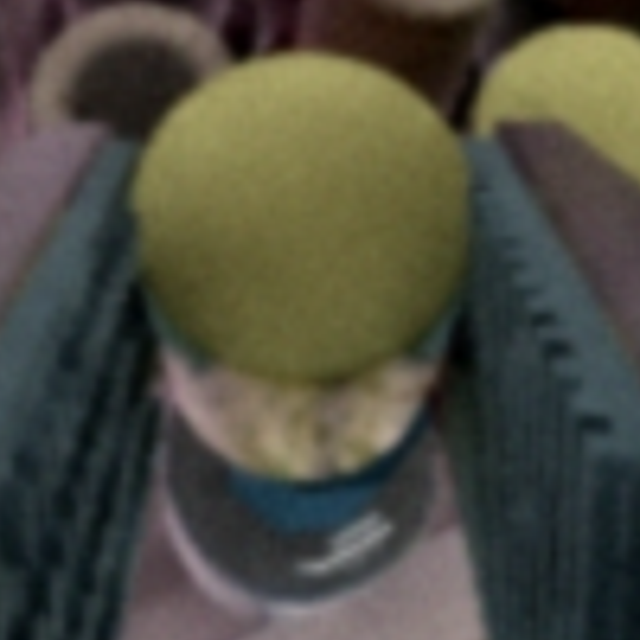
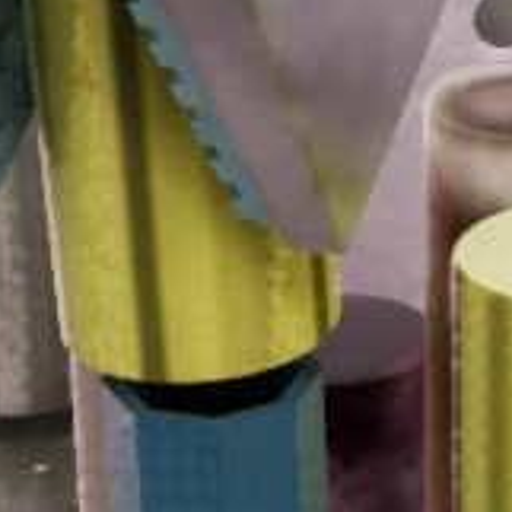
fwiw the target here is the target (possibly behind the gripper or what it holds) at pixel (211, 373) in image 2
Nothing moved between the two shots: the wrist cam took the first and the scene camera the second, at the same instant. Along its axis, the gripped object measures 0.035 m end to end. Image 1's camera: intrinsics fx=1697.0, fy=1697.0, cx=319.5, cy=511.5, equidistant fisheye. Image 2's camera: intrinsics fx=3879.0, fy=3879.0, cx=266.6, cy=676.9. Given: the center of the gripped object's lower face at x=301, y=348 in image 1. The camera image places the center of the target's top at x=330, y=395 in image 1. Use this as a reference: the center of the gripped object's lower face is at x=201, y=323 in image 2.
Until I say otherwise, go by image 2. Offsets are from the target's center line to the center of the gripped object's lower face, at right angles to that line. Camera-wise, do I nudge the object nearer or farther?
nearer
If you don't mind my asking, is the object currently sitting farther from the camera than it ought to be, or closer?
farther
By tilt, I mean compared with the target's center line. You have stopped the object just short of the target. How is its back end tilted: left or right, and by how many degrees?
Left, 2°
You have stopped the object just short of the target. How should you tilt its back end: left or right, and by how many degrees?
Right, 2°
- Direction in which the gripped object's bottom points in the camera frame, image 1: [-0.02, 0.14, 0.99]
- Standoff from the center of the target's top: 2.1 mm
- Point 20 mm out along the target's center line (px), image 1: x=352, y=343
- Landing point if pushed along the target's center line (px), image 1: x=299, y=353
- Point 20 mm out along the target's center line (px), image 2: x=196, y=126
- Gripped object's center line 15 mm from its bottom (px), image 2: x=183, y=136
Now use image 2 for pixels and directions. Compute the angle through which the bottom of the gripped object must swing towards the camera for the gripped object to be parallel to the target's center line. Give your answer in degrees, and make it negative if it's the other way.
-3
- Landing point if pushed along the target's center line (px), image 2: x=202, y=348
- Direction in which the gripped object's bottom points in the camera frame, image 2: [0.08, 0.86, 0.50]
